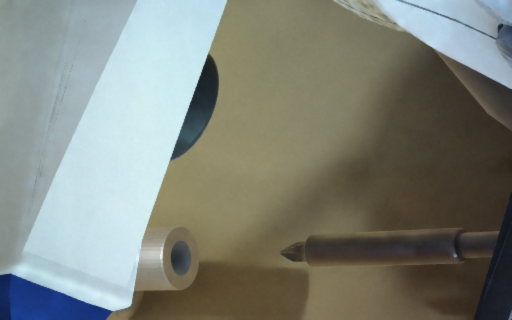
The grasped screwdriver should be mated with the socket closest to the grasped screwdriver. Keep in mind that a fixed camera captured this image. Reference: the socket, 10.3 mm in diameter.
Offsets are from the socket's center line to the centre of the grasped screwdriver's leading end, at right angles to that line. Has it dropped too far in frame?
No
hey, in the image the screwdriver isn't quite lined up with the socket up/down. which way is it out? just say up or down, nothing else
up
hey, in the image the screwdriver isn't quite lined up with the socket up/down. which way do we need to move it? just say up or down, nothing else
down
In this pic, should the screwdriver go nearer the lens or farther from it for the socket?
Nearer
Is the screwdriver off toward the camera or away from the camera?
away from the camera
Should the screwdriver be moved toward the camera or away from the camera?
toward the camera
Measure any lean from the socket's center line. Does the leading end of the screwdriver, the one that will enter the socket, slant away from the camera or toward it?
away
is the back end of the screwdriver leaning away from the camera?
no
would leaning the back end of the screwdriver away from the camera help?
yes
